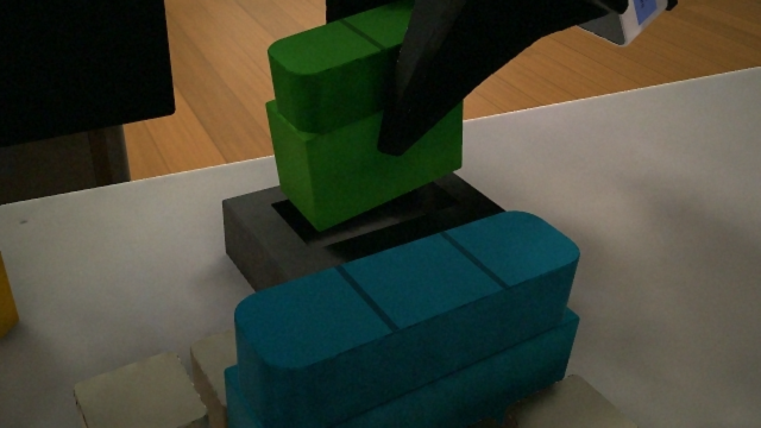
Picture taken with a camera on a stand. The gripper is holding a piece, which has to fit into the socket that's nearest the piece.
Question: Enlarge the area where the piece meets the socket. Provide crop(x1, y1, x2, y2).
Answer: crop(150, 0, 570, 420)
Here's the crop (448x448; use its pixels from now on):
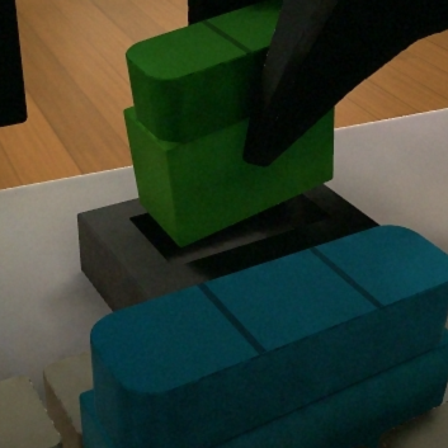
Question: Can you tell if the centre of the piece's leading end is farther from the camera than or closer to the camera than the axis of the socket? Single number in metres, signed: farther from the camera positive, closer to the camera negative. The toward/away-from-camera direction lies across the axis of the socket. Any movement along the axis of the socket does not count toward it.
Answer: -0.0020
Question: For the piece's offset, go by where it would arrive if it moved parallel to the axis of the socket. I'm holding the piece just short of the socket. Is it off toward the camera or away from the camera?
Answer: It's off toward the camera.
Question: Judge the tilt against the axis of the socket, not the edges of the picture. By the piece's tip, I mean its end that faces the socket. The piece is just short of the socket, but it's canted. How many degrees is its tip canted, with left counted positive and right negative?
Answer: -6°
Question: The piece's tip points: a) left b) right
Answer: b
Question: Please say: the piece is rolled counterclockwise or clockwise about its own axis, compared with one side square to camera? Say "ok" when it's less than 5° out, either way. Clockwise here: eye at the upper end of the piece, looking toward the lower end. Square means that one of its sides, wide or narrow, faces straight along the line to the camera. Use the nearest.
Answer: counterclockwise
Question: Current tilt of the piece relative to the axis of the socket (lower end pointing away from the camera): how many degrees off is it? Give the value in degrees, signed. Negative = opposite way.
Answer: 7
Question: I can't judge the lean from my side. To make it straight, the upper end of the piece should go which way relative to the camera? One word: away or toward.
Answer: away
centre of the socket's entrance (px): (232, 217)
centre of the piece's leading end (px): (237, 190)
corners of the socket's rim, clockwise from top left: (128, 217), (280, 176), (332, 217), (172, 267)
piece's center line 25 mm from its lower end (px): (232, 129)
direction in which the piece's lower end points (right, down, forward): [0.05, 0.76, 0.64]
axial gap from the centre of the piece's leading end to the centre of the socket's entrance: 0.0123 m
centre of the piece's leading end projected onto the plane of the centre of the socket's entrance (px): (235, 220)
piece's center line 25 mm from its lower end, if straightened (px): (241, 125)
